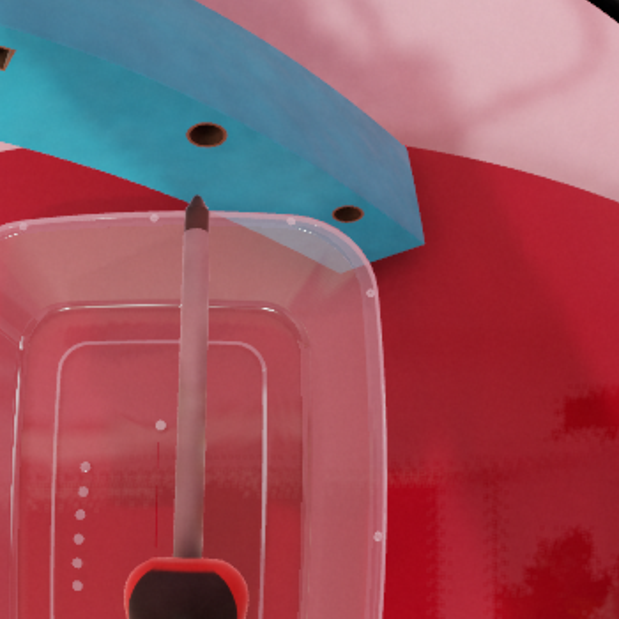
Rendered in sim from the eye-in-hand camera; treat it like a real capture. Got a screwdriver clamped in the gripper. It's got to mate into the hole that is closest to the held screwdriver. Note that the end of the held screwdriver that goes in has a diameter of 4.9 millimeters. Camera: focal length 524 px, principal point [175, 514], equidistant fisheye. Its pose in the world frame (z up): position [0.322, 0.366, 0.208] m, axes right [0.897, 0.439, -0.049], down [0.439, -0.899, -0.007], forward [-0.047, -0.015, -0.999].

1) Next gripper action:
Shift the screwdriver 1.9 mm right and 6.7 mm away from the camera. Then slide it straight in.
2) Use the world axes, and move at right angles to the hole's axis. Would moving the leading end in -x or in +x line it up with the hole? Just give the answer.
+x
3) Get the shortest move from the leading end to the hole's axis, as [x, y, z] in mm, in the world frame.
[1.7, 0.8, -6.7]
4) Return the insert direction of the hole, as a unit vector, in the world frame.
[-0.42, 0.91, 0.00]
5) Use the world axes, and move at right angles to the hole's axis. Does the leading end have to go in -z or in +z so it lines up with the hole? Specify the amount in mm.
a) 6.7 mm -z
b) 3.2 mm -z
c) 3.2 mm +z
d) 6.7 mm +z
a
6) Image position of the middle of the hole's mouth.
[206, 135]
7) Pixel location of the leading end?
[197, 196]
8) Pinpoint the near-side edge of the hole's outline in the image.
[206, 124]
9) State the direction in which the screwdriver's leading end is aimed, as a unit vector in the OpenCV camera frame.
[0.03, -1.00, 0.02]
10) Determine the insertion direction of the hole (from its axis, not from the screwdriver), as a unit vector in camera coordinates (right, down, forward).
[0.02, -1.00, 0.01]
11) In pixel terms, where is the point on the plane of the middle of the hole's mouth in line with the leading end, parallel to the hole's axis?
[198, 116]
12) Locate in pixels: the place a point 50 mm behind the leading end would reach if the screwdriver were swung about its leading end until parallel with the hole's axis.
[193, 448]
